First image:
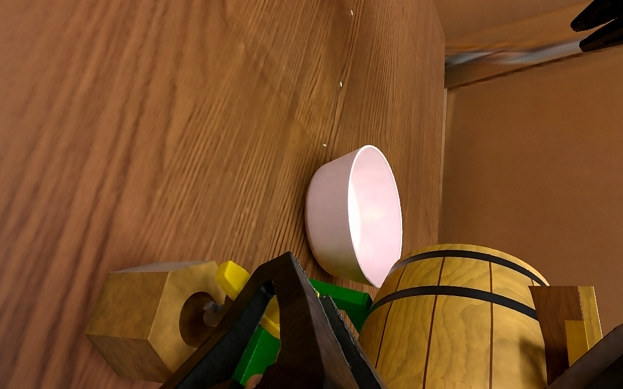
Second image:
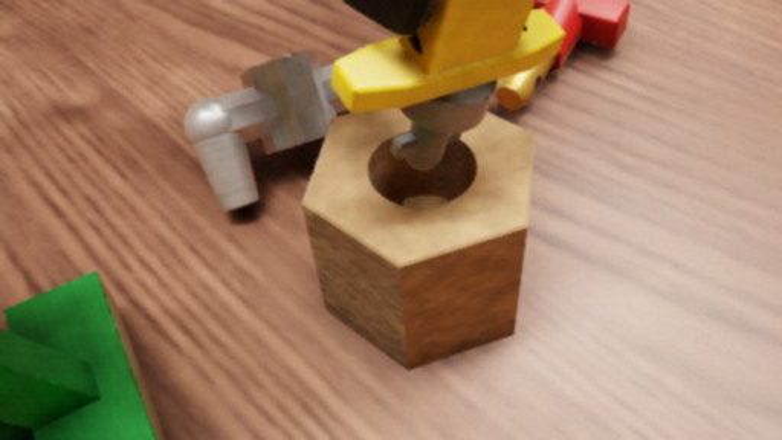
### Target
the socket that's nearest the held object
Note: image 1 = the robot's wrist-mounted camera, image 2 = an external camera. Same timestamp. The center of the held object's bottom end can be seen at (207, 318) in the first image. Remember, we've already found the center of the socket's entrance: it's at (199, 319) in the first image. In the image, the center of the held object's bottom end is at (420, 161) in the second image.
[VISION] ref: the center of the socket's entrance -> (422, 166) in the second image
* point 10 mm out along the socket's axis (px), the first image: (217, 320)
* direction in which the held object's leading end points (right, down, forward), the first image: [-0.83, 0.35, 0.44]
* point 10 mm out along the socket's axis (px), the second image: (420, 132)
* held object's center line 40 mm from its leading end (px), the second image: (470, 5)
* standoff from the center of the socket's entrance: 3 mm
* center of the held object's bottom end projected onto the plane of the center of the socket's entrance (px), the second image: (420, 171)
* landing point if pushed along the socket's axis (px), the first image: (202, 318)
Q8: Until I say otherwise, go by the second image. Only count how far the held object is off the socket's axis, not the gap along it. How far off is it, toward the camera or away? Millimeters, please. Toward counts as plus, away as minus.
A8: +1 mm
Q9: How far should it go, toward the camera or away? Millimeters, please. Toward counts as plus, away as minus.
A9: -1 mm
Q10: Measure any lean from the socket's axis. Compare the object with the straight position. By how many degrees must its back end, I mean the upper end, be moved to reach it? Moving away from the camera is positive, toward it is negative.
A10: +5°
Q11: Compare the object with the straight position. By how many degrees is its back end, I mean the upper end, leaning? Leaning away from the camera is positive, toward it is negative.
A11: -5°
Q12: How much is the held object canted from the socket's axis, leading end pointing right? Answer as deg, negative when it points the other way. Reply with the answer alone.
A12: -14
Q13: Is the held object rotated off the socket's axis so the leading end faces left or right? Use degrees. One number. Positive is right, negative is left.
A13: -14
